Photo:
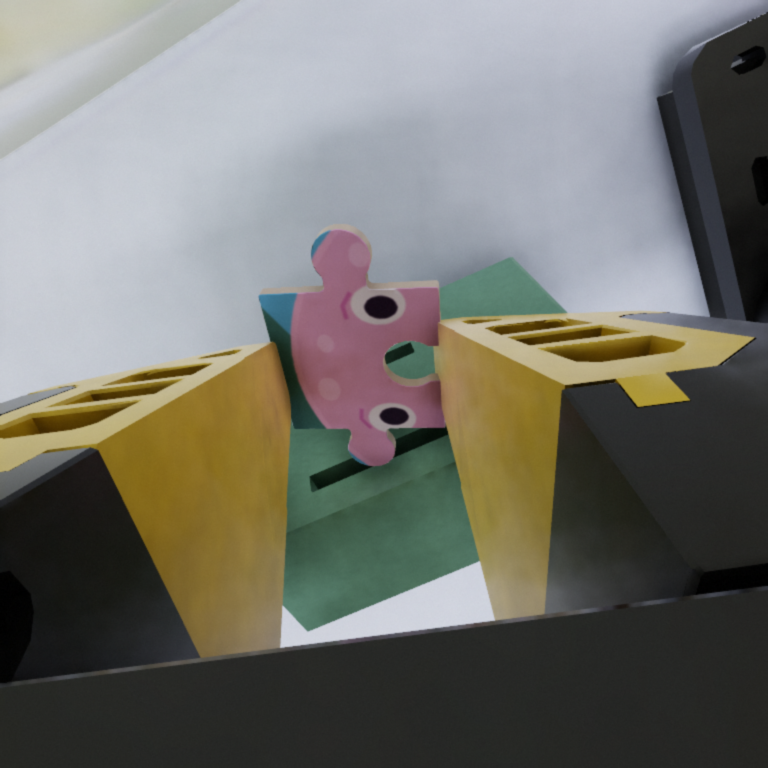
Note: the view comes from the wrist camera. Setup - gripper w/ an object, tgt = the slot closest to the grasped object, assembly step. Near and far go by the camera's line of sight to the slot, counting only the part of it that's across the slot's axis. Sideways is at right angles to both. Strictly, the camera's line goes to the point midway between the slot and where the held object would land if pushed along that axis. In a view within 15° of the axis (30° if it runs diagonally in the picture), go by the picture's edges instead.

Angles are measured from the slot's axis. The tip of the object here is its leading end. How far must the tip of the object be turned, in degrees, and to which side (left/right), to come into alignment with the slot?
14 degrees, right

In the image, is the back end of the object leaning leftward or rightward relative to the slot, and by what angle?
Rightward, 14°

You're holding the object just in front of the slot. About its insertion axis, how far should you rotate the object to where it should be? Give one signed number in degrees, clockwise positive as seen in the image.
-17°

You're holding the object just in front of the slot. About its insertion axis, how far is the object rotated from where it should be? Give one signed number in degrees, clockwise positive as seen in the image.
+17°

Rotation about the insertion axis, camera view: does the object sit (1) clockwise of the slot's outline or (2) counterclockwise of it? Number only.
1

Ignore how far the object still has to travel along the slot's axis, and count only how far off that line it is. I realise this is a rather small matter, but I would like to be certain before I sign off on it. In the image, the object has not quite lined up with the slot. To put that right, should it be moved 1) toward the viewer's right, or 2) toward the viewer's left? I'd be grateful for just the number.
1

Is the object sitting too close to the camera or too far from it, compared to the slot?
Too close

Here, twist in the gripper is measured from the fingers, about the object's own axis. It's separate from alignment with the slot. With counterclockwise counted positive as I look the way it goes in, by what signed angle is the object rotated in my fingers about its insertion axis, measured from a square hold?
-10°
